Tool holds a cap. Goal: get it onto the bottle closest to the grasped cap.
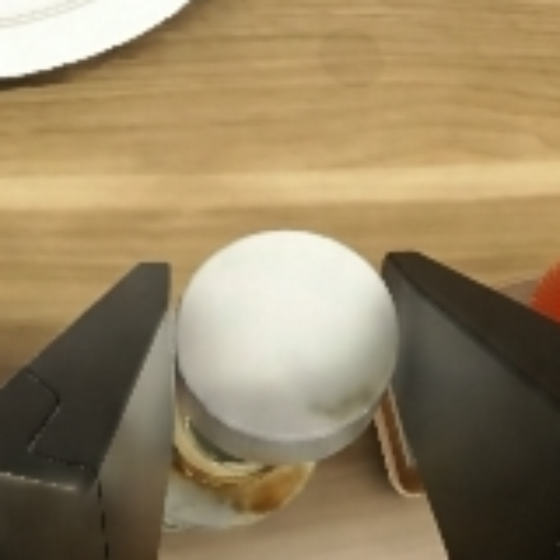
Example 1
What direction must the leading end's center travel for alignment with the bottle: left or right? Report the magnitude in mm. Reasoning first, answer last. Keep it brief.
Leading end at [281, 361], bottle at [242, 407]
Gap along the axis ≈ 40.7 mm
Pushed straight on, it lands at [221, 406]
Its miss has a component of 20.8 px left
Scale that way ≈ 5.83 px/mm
Offset = 20.8 / 5.83 = 3.6 mm
Answer: Right, 3.6 mm
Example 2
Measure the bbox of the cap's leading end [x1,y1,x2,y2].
[172, 263, 388, 467]
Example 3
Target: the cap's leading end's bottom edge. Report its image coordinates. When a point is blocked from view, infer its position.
[284, 467]
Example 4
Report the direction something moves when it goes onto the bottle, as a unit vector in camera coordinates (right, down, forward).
[-0.16, 0.43, 0.89]
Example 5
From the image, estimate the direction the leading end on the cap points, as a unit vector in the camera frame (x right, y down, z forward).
[0.02, 0.56, 0.83]
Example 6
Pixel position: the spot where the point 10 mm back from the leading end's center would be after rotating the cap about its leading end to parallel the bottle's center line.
[302, 345]
